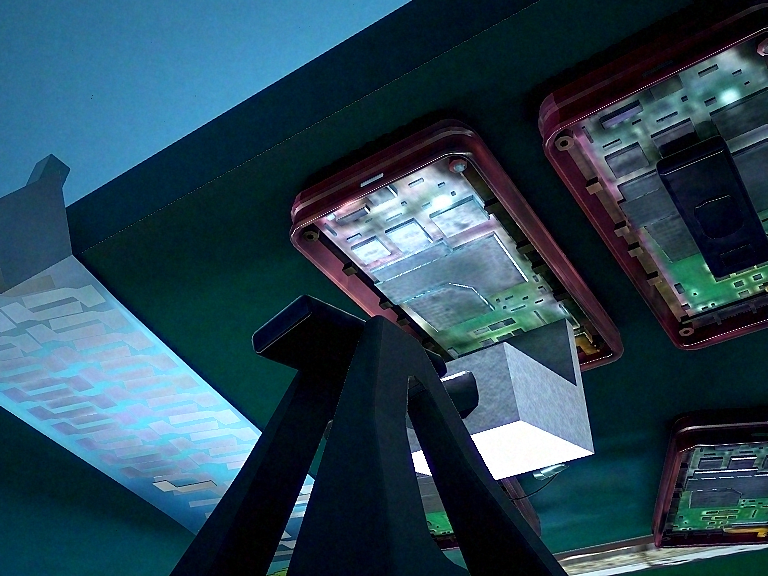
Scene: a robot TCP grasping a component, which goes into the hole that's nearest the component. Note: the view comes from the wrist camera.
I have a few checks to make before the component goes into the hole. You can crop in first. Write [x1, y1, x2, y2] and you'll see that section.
[160, 176, 560, 576]
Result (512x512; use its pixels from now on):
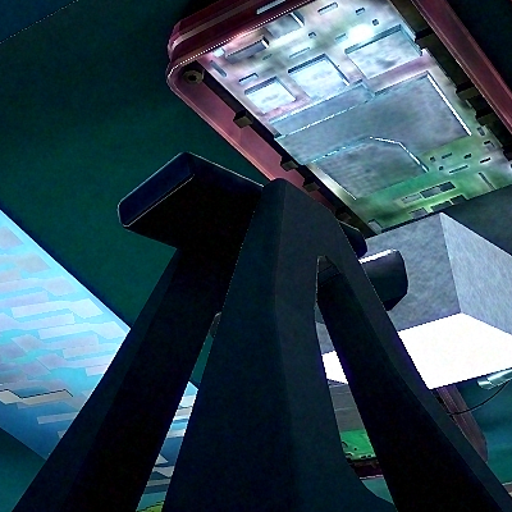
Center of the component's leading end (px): [335, 263]
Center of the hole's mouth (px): [357, 290]
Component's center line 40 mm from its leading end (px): [178, 200]
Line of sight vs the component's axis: 40 degrees
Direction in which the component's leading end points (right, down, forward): [0.63, 0.33, 0.70]
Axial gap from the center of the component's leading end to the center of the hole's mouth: 11.9 mm
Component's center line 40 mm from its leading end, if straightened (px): [198, 203]
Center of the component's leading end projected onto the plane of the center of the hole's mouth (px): [367, 277]
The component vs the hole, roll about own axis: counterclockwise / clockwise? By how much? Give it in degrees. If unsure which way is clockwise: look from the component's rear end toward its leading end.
Counterclockwise, 12 degrees
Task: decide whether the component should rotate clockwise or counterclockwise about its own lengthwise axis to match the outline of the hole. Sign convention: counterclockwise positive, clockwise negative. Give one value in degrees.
-12
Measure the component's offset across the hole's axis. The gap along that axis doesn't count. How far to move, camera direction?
0.8 mm away from the camera.
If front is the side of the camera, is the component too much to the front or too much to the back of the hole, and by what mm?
Too much to the front, 0.8 mm.
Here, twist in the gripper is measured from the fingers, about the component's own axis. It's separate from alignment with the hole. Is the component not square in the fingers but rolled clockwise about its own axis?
No
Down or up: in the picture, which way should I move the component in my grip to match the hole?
down
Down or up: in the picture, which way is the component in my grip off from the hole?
up
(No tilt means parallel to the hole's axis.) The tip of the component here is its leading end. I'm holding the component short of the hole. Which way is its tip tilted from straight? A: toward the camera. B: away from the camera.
A
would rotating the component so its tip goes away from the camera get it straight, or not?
yes
